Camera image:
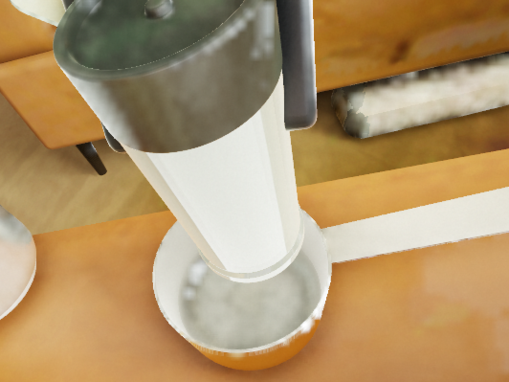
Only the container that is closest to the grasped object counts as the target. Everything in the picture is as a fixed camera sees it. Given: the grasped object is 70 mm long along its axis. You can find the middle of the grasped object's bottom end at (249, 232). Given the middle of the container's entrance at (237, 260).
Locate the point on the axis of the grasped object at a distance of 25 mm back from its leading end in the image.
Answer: (230, 186)

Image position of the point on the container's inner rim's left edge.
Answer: (155, 281)

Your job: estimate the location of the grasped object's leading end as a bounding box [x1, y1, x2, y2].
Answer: [198, 187, 304, 282]

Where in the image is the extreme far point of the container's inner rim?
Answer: (222, 196)

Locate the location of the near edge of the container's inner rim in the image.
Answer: (258, 347)

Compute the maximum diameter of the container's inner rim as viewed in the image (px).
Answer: 175

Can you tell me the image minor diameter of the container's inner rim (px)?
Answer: 154

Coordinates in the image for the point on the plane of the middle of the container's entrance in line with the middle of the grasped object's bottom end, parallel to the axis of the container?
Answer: (250, 236)

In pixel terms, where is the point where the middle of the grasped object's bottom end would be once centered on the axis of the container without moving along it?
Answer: (236, 256)

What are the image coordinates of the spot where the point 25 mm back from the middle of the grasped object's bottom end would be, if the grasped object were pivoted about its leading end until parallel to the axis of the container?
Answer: (237, 178)

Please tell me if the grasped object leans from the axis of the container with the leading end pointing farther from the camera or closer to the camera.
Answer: farther

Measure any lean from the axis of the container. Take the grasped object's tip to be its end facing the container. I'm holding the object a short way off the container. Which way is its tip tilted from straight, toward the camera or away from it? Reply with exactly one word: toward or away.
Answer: away

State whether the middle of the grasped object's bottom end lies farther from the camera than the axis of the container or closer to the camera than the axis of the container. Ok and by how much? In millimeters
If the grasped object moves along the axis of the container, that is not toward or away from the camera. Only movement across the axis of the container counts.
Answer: 7.3 mm farther

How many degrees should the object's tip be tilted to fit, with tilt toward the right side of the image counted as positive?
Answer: -5°

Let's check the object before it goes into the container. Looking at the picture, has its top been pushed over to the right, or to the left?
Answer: Left
